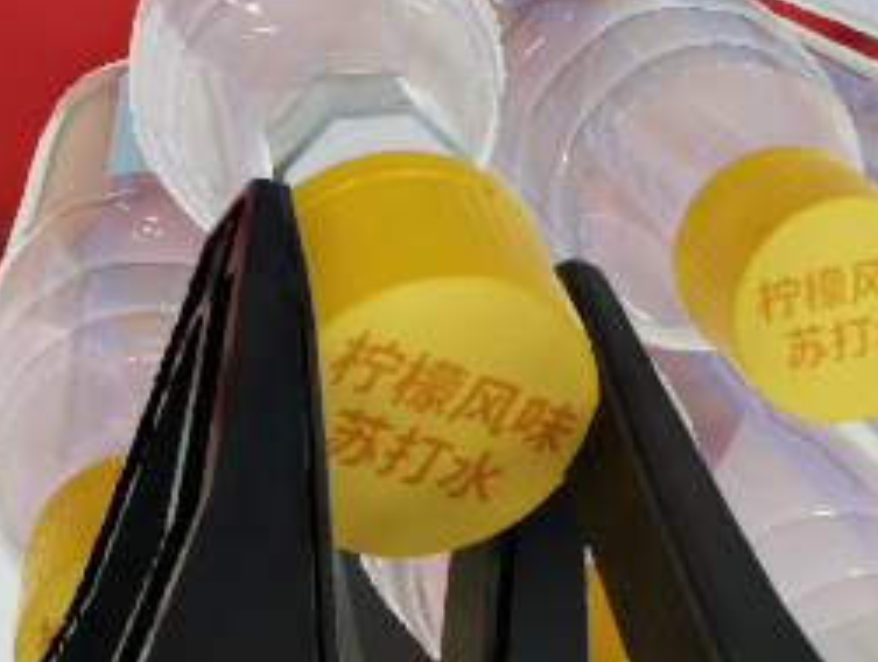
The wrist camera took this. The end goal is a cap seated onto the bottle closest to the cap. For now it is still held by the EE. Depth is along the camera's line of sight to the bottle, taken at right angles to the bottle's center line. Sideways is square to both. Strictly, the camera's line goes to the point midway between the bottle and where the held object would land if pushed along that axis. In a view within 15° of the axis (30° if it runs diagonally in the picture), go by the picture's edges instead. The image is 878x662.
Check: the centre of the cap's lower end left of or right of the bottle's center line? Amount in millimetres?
left, 2.6 mm
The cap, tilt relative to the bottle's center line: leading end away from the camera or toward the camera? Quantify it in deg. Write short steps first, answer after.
If it were straight, the cap would be seen about 25° from end-on
It's seen about 39° from end-on
Its tail end leans 39 - 25 = 14° away from the camera, so its leading end points toward the camera
=> toward, 14 deg
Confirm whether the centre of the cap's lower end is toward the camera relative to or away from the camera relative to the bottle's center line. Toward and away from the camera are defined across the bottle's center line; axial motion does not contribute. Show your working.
Leading end at [385, 289], bottle at [375, 204]
Gap along the axis ≈ 28.0 mm
Pushed straight on, it lands at [346, 192]
Its miss has a component of 22.6 px toward the camera
Scale that way ≈ 8.02 px/mm
Offset = 22.6 / 8.02 = 2.8 mm
=> toward
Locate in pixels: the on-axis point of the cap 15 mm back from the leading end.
[423, 396]
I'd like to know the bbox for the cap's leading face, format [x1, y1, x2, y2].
[225, 149, 539, 419]
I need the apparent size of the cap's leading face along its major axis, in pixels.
322 px
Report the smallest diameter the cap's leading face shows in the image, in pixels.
259 px
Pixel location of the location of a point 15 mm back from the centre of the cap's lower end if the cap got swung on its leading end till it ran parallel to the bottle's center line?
[413, 361]
